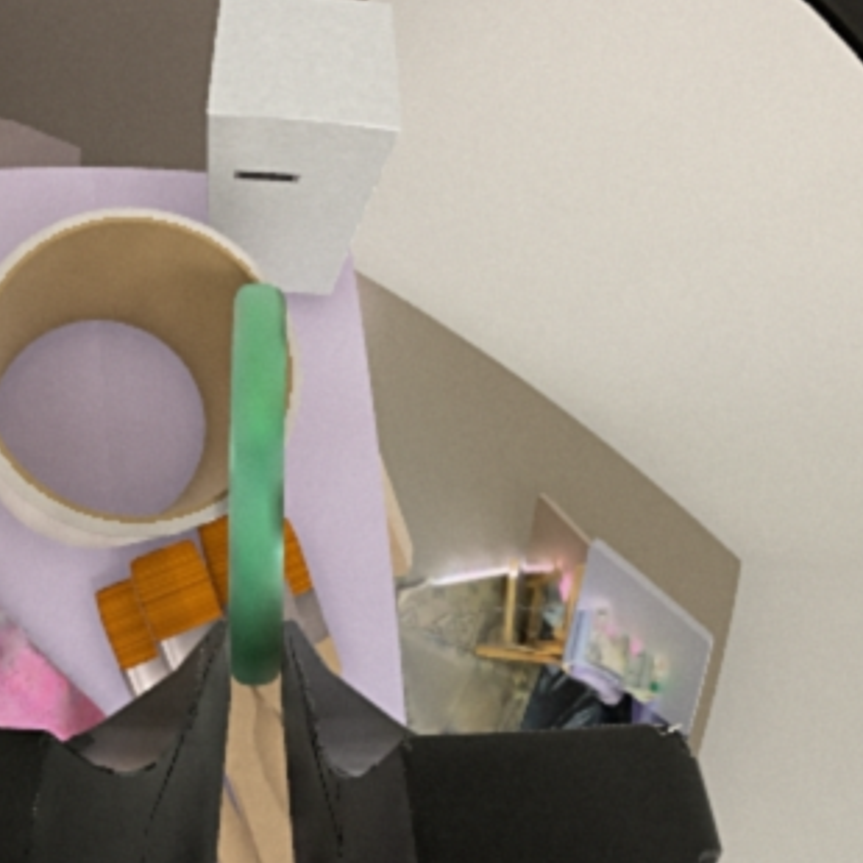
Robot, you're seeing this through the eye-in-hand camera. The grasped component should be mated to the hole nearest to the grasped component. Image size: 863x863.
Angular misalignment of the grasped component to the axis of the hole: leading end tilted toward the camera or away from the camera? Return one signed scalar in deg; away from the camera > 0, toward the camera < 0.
-2
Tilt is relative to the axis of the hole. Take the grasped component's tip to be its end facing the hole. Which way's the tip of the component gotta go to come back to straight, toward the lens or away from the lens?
Away
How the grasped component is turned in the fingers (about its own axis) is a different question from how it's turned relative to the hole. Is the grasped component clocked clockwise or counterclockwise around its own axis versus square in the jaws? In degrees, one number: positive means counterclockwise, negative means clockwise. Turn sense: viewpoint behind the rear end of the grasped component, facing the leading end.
-9
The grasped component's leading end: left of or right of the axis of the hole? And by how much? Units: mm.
0.4 mm left
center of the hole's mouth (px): (266, 176)
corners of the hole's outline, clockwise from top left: (240, 171), (293, 174), (292, 181), (239, 178)
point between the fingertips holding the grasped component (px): (253, 614)
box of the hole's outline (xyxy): [239, 171, 293, 181]
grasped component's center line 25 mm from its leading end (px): (258, 377)
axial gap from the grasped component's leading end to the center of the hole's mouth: 34.3 mm
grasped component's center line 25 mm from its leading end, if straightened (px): (257, 376)
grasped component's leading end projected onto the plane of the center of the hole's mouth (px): (265, 176)
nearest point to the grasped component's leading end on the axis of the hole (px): (262, 284)
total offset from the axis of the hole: 0.5 mm
